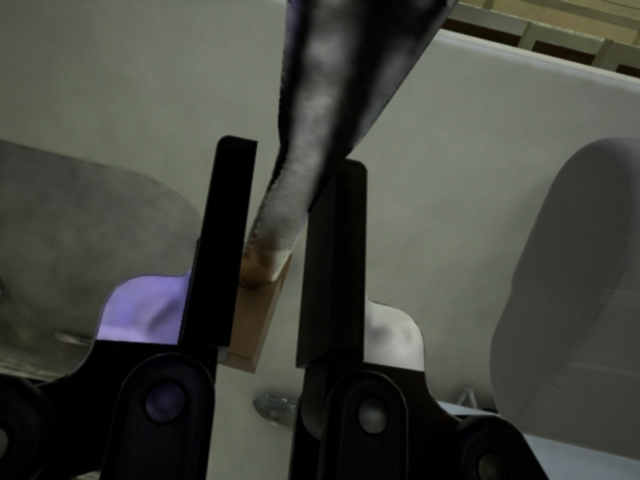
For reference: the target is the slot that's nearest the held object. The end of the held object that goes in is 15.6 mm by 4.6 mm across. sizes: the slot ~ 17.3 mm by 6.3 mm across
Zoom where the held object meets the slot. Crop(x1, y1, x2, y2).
crop(190, 210, 320, 340)
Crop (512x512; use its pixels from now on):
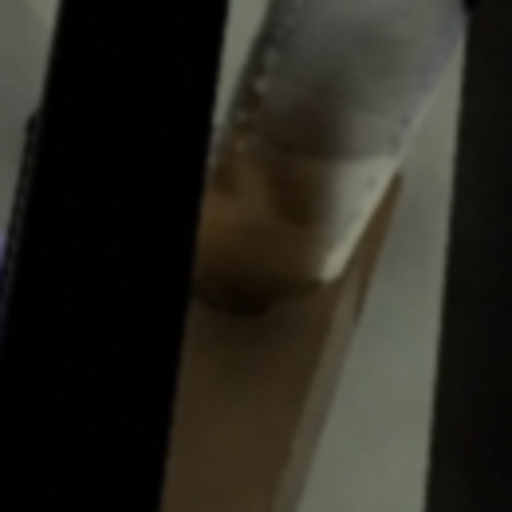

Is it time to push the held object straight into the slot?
Not yet. Swing the held object's rear end 6 degrees to the left and 9 degrees away from the viewer, pivoting on its leading end. Turn it 8 degrees clockwise, as seen from its rear end. Shift the held object 4.7 mm to the left and 2.6 mm away from the viewer. Then slide it straight in.

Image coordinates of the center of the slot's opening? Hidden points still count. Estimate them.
[198, 274]

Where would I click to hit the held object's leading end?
[244, 287]

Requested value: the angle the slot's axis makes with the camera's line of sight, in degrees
21 degrees

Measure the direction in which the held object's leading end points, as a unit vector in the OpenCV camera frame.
[-0.25, 0.31, 0.92]

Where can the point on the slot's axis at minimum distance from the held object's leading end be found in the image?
[197, 271]

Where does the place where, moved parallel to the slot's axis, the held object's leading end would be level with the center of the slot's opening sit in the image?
[244, 290]
